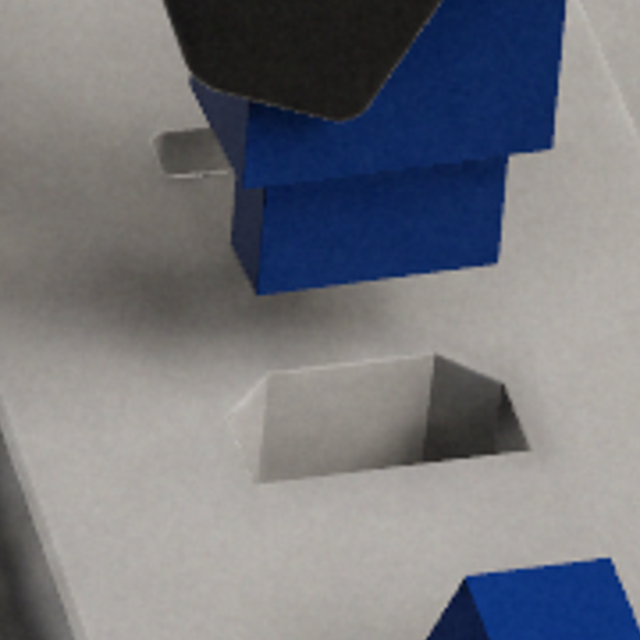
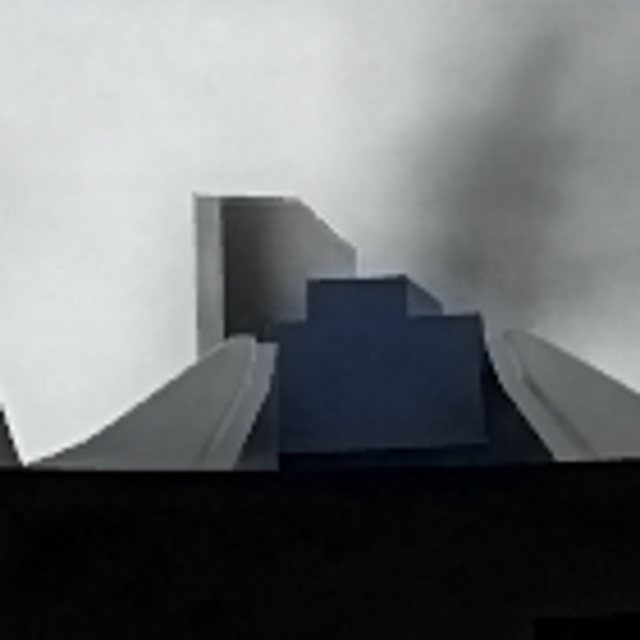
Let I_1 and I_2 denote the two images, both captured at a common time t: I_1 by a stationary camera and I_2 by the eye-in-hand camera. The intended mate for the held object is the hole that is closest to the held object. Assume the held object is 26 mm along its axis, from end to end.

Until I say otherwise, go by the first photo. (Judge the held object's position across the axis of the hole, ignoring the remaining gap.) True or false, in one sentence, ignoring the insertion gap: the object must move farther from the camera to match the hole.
False, it must not move farther from the camera.
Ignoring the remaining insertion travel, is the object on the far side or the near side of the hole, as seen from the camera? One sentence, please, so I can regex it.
It is on the far side.
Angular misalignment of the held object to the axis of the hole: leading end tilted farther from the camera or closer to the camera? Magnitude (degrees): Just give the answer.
closer, 5.7°
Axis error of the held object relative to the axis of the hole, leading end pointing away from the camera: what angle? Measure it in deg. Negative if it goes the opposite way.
-5.7
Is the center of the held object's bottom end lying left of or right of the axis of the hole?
left
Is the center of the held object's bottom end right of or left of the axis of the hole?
left
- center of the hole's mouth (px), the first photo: (372, 413)
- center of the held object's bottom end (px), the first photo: (360, 245)
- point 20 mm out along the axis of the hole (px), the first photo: (398, 184)
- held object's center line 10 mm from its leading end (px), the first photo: (370, 120)
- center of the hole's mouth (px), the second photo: (277, 328)
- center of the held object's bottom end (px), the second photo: (379, 394)
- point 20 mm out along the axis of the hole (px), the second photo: (236, 472)
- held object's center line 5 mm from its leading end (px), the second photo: (381, 432)
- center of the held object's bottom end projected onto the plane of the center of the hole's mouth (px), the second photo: (390, 336)
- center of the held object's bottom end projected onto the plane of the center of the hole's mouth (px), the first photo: (349, 340)
